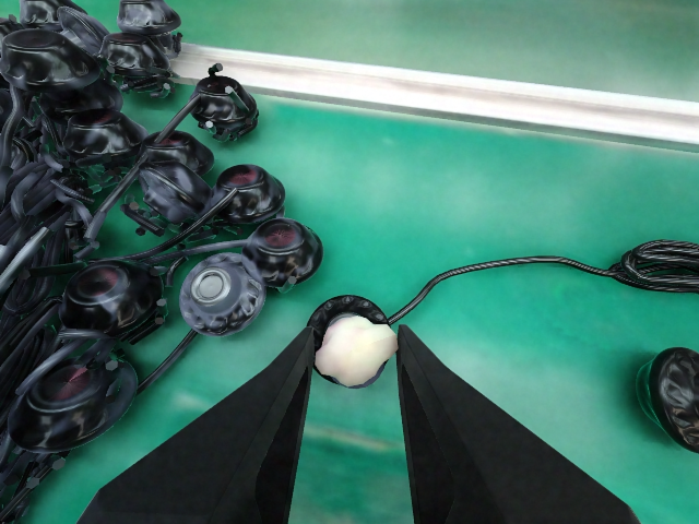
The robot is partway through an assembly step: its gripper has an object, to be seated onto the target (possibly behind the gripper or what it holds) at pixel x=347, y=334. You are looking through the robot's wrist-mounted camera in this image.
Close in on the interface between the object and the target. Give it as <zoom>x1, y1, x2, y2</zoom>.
<zoom>260, 290, 430, 460</zoom>
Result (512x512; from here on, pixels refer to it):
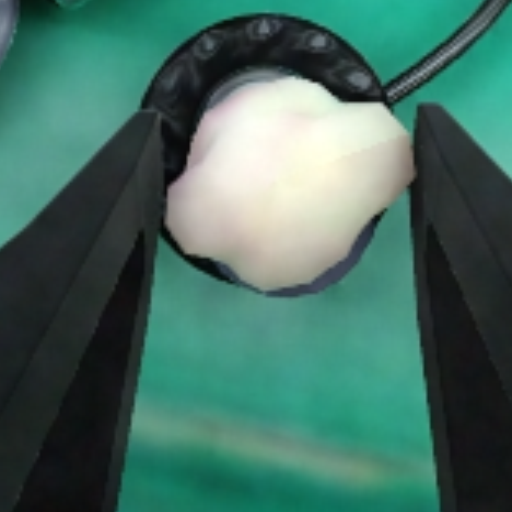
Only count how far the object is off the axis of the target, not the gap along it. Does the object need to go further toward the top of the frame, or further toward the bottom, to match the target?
Further toward the top
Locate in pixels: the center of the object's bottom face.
(285, 197)
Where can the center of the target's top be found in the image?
(263, 132)
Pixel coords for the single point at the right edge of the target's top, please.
(329, 131)
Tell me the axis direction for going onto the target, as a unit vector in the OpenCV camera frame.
[0.02, 0.37, 0.93]
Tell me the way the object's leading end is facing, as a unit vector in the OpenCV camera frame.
[0.02, 0.38, 0.93]
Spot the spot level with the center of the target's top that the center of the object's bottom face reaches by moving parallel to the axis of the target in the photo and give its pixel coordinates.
(285, 198)
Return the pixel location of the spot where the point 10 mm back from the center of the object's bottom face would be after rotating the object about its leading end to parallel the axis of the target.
(285, 191)
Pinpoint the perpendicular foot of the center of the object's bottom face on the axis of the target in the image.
(262, 130)
